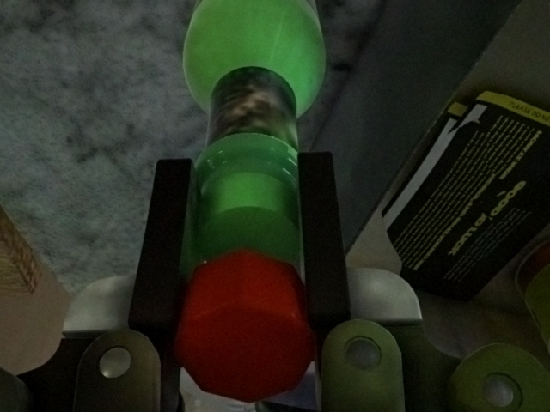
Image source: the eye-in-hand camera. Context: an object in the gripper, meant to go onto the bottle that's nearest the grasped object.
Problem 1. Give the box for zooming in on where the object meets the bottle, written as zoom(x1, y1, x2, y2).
zoom(120, 132, 400, 412)
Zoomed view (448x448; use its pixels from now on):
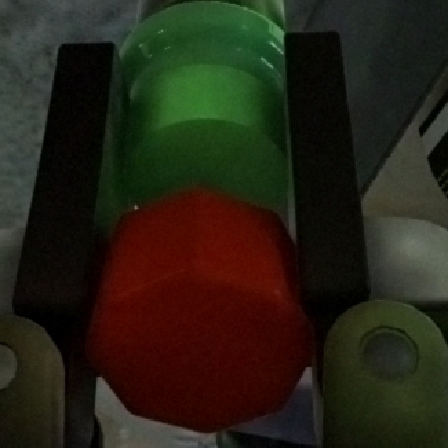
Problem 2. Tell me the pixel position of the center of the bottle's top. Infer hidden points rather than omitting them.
(207, 181)
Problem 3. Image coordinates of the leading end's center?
(204, 275)
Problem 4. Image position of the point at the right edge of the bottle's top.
(291, 183)
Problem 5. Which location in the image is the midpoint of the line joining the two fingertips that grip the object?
(206, 85)
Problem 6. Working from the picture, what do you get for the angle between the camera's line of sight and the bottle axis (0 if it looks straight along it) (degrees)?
44
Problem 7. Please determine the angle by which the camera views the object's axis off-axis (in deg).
40
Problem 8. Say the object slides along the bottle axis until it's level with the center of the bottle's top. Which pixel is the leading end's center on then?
(207, 182)
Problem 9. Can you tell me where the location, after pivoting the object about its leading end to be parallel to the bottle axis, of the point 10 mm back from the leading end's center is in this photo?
(202, 348)
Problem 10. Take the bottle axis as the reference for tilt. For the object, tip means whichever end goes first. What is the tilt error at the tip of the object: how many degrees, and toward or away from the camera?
11° away from the camera
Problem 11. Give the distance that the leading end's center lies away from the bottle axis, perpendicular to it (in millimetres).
0.2
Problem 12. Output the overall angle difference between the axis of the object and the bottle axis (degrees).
11
